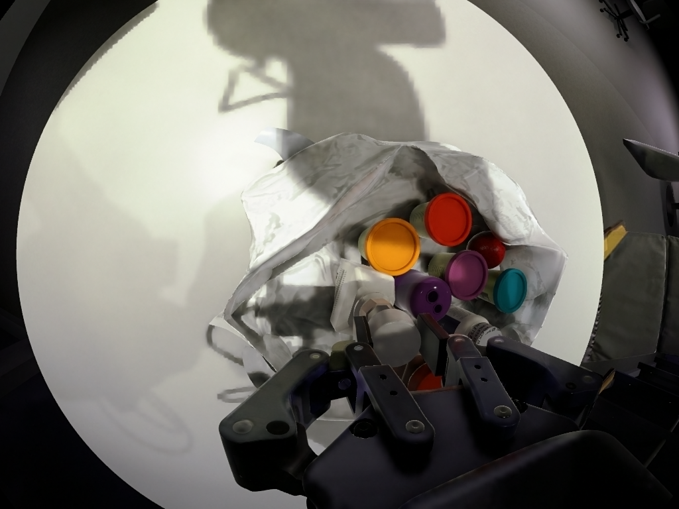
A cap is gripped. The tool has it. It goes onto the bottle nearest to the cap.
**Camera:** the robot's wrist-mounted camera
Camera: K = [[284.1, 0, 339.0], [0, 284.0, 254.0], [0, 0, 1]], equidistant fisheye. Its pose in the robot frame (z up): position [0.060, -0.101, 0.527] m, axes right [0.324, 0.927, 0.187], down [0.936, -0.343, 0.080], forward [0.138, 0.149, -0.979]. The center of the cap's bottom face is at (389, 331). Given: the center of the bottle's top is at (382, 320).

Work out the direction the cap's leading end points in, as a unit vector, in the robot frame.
[-0.02, 0.19, -0.98]
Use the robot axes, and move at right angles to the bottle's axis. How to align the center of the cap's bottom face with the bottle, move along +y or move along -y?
+y
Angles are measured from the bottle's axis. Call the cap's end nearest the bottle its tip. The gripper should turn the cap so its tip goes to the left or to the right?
So the tip goes to the left.
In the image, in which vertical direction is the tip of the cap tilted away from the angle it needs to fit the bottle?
Up
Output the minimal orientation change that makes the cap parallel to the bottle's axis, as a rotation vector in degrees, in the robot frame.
[-11, -1, 0]
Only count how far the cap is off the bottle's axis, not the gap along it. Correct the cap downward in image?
No
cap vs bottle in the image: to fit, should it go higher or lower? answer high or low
high
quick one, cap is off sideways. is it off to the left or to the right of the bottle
to the left
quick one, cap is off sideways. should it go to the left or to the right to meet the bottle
to the right
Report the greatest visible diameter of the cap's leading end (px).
50 px
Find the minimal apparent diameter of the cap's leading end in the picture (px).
43 px
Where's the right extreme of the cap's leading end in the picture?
(413, 331)
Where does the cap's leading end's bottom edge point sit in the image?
(388, 353)
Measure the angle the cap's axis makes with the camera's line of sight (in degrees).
27°
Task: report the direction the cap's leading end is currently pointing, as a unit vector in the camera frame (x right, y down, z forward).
[-0.02, -0.16, 0.99]
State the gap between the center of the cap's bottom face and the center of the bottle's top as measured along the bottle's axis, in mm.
19.7 mm
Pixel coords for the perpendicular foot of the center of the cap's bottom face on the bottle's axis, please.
(392, 329)
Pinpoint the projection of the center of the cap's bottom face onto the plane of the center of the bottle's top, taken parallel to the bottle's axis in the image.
(379, 322)
